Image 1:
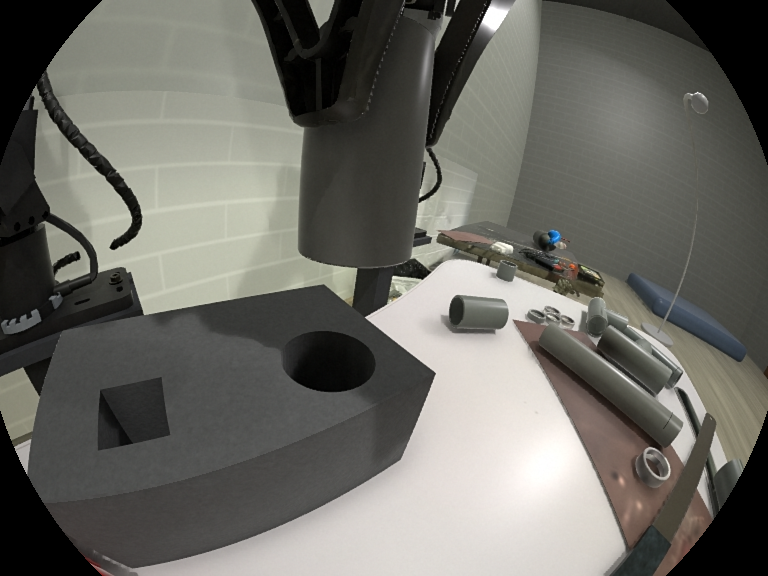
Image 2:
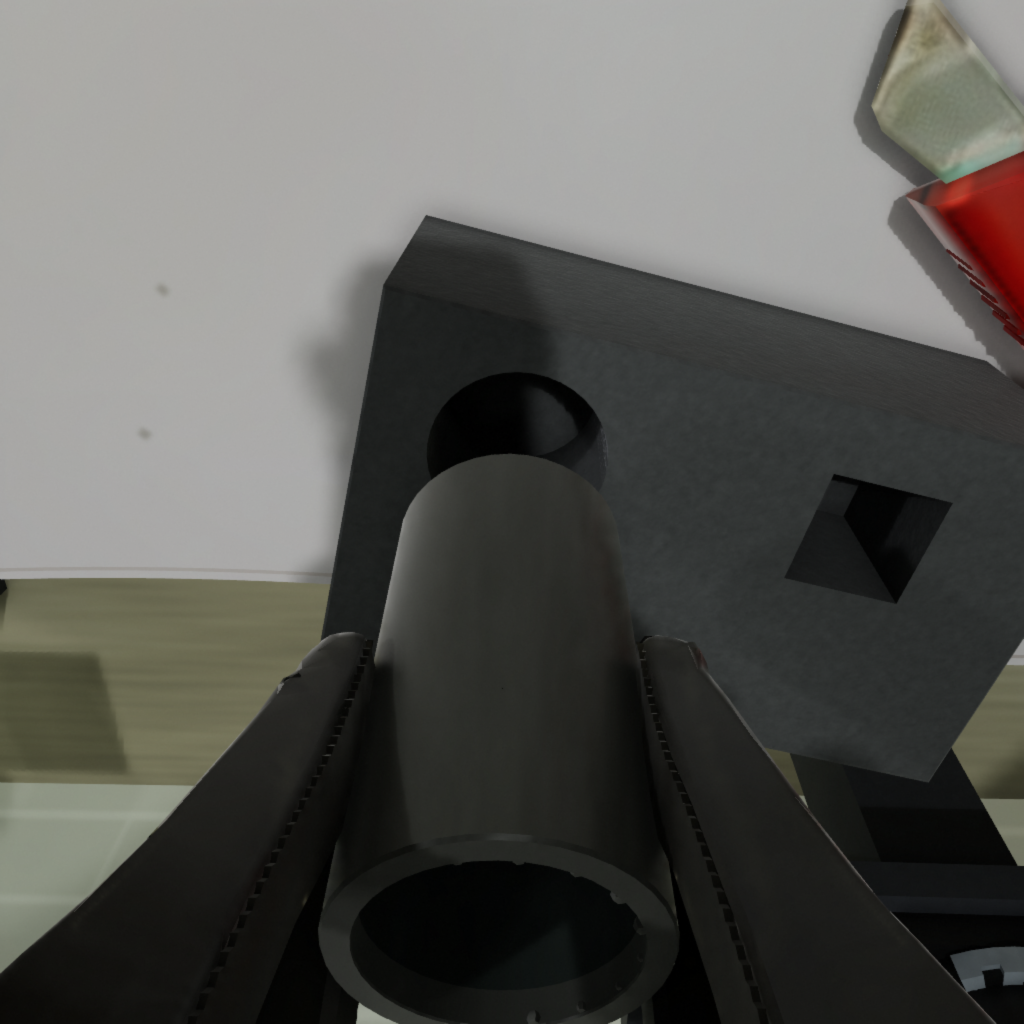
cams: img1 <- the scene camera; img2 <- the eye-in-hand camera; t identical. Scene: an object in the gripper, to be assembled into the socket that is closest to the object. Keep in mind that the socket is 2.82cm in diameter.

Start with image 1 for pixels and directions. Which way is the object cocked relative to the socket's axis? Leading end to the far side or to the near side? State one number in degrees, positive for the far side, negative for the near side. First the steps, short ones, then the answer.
Leading end at (354, 250)
30 mm back along its center line: (366, 118)
If it were straight, that would be at (376, 118)
The difference has a component of 0.8 px to the far side
At about 0.81 px/mm, that's 0.8 / 0.81 = 1.0 mm
Its rear end leans asin(1.0 / 30) = 2° that way, so its leading end points to the near side
So: -2
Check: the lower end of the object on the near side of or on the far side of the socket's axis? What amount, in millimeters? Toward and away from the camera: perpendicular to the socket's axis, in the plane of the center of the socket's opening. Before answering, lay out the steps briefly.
Image 1: leading end at (354, 250), socket at (328, 357)
Image 2: leading end at (509, 547), socket at (517, 458)
Let g be the gap along the axis, d the offset away from image 1's camera, and s the offset to the right in image 1
s ≈ 3.6 mm
In image 1 it looks 24.4 mm out along the axis: 0.77 g + 0.64 d - 0.02 s = 24.4
In image 2 it looks -0.3 mm across the axis (right is positive): -0.72 d - 0.69 s = -0.3
Solving: g = 34.3 mm, d = -3.0 mm
So: 3.0 mm to the near side
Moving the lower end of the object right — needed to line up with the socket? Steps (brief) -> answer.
Leading end at (354, 250), socket at (328, 357)
Gap along the axis ≈ 34.2 mm
Pushed straight in, it lands at (340, 365)
Its miss has a component of 12.3 px right
Scale that way ≈ 3.44 px/mm
Offset = 12.3 / 3.44 = 3.6 mm
So: No
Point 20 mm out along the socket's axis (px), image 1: (333, 297)
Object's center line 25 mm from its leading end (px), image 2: (505, 699)
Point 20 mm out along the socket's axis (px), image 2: (513, 522)
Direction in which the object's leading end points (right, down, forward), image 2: [0.01, -0.55, 0.84]
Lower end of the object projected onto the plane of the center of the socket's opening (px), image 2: (517, 430)
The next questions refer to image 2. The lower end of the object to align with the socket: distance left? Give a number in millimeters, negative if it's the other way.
-0.3
